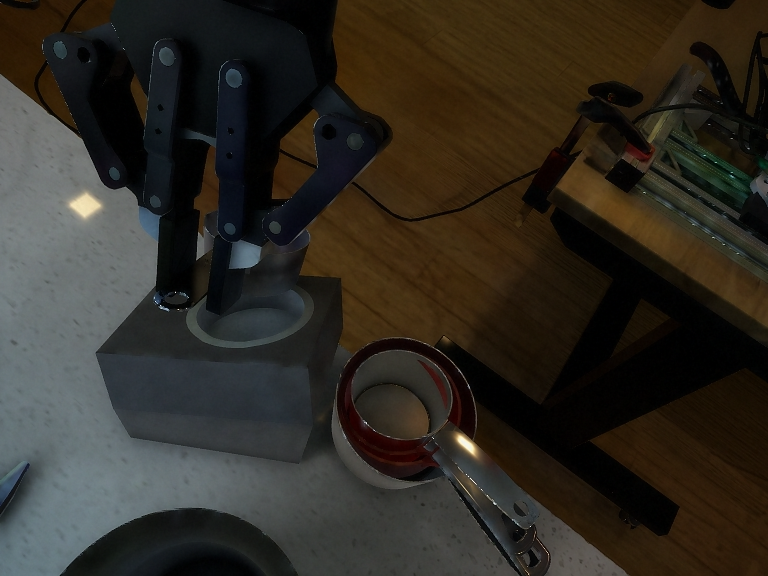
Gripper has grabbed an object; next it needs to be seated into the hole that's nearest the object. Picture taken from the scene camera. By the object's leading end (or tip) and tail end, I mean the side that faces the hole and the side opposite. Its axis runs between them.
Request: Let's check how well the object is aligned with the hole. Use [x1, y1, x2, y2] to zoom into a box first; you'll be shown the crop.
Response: [170, 200, 350, 380]
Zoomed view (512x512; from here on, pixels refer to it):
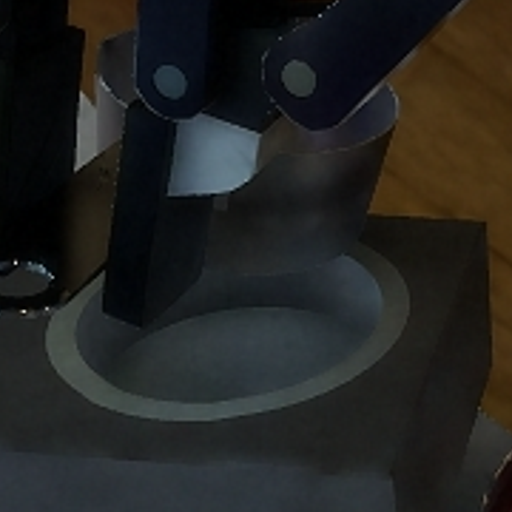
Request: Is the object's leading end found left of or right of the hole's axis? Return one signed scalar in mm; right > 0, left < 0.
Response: 3
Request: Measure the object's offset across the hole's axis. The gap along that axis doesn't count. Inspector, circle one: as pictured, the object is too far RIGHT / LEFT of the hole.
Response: Right
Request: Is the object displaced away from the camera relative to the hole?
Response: Yes
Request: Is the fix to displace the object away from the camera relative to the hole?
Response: No
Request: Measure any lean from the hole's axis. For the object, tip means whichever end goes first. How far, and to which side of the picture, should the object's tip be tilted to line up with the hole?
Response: 14° to the right
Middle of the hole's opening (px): [230, 313]
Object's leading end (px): [232, 207]
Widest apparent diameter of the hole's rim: 309 px
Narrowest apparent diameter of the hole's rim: 160 px
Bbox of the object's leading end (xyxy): [96, 145, 362, 278]
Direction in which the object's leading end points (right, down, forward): [-0.24, 0.85, 0.47]
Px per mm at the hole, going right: 5.6
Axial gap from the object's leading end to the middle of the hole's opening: 8 mm
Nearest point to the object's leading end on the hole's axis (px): [225, 277]
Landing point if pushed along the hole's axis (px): [236, 242]
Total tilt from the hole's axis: 14 degrees
